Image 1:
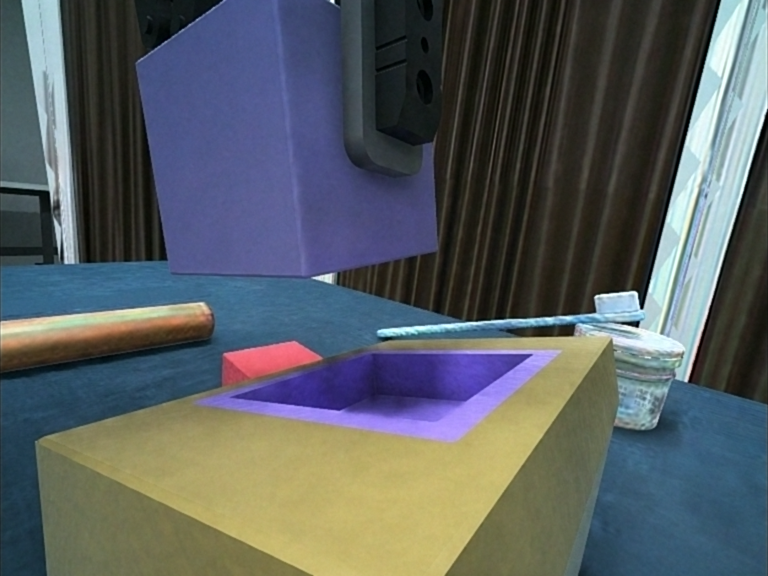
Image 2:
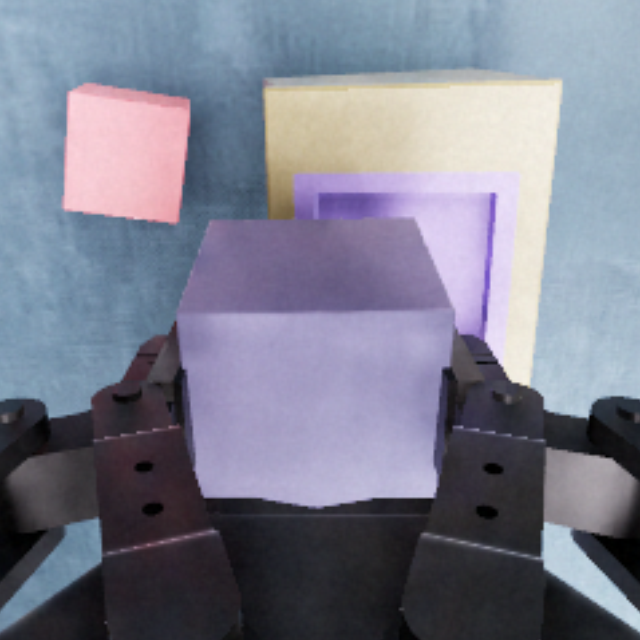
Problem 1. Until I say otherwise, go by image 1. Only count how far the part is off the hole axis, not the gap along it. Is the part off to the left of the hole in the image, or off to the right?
It's off to the left.
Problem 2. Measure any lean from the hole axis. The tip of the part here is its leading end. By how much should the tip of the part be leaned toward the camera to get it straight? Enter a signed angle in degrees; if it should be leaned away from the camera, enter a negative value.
10°
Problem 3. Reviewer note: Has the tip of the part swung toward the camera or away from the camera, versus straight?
The tip has swung 10° away from the camera.
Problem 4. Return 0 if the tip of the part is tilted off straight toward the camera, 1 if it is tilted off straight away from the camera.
1
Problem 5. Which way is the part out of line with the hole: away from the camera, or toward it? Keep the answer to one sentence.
It is out of line away from the camera.
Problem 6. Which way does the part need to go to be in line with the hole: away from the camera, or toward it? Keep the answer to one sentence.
It needs to go toward the camera.
